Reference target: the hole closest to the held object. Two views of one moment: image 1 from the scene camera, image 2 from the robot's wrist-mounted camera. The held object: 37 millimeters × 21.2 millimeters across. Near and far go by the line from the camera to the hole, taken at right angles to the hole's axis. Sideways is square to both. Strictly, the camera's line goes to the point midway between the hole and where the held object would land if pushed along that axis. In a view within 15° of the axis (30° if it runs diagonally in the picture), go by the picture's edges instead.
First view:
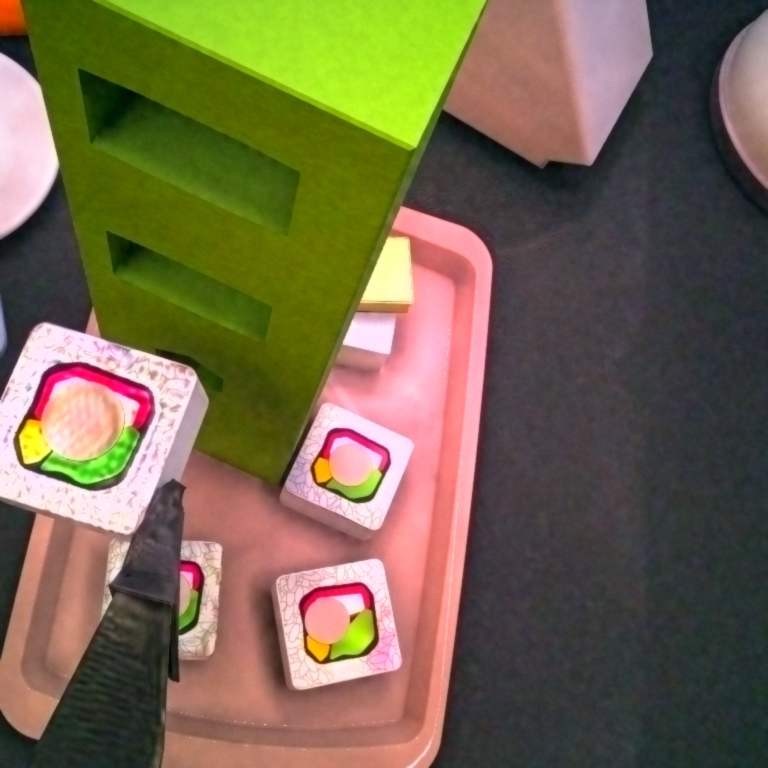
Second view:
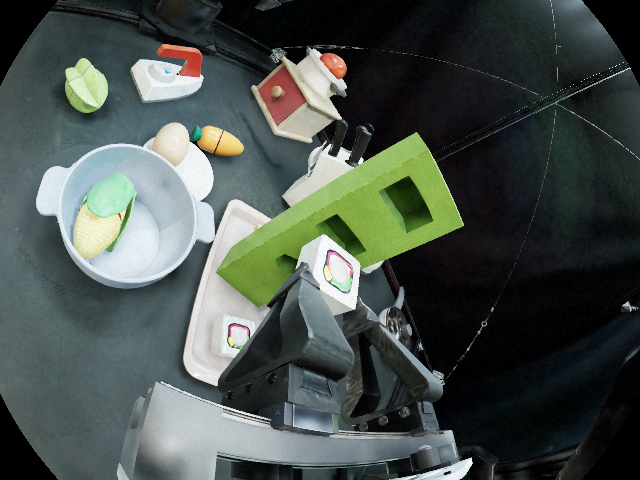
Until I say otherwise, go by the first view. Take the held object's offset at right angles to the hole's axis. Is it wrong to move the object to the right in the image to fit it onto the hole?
No
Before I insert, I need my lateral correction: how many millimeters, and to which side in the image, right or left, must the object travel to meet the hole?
5 mm, right
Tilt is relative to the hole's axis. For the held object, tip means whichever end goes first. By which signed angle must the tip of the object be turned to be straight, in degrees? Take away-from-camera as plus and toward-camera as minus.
+3.6°
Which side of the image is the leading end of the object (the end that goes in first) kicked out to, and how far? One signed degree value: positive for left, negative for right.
6.7°
